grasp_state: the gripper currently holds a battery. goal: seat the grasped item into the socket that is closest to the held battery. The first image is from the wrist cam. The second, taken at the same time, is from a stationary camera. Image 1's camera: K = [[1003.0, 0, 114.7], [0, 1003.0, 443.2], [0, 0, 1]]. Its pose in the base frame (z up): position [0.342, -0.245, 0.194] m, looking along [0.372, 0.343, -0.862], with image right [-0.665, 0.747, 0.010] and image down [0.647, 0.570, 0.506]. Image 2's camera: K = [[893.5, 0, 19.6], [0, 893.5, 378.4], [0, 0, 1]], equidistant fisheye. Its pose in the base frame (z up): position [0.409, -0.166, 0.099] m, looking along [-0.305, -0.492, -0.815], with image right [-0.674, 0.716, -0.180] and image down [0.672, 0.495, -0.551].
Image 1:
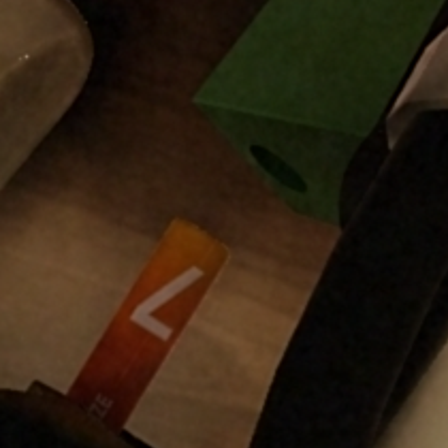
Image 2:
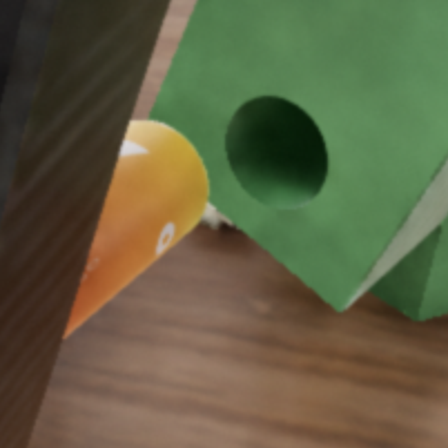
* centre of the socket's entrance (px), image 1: (278, 169)
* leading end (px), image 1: (204, 235)
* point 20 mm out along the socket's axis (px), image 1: (195, 274)
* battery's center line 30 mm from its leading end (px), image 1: (98, 404)
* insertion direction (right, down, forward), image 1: [0.62, -0.78, -0.05]
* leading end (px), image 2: (155, 177)
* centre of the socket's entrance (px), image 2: (275, 153)
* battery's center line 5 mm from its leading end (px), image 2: (123, 200)
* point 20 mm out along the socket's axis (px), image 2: (146, 221)
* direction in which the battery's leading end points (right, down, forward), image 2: [0.60, -0.52, 0.61]
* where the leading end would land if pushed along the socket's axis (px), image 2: (249, 132)
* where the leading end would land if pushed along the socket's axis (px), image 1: (266, 155)
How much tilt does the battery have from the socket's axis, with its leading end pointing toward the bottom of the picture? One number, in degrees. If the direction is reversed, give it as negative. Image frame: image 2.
-6
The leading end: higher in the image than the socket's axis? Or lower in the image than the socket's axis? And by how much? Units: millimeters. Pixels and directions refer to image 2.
higher, 2.8 mm
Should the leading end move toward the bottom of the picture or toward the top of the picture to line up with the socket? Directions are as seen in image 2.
down
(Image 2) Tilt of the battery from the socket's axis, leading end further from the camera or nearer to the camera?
further
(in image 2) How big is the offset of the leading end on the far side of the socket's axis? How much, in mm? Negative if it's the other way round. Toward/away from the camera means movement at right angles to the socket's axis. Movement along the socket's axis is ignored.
1.5
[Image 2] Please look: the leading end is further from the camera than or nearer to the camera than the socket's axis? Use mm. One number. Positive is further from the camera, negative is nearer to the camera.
1.5
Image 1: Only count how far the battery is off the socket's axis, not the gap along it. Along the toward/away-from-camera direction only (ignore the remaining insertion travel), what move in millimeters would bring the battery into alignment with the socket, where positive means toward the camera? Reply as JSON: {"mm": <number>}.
{"mm": -1.7}
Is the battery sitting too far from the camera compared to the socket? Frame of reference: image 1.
No
